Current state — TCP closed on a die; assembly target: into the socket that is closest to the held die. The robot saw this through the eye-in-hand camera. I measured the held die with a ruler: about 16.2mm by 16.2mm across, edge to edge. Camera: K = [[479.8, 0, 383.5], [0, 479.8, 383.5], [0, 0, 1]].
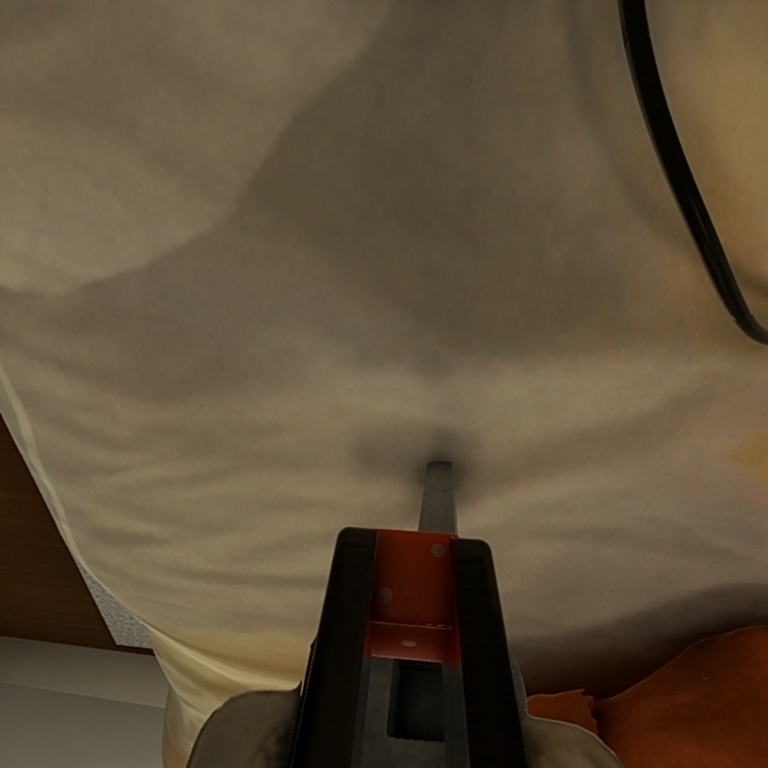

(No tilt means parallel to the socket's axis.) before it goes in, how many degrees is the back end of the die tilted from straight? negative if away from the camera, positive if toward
+9°
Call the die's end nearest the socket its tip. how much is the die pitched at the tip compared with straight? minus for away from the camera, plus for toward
-9°
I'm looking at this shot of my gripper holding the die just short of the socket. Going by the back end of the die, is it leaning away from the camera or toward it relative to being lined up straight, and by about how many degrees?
Toward the camera, 9°
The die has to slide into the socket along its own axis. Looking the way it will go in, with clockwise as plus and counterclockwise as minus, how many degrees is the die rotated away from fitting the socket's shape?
-2°
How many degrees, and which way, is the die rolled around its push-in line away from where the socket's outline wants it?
2° counterclockwise.
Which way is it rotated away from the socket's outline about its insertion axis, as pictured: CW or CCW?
CCW
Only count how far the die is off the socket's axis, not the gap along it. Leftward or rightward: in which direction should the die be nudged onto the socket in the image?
Leftward
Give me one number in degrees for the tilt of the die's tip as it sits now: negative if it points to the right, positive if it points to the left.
+8°
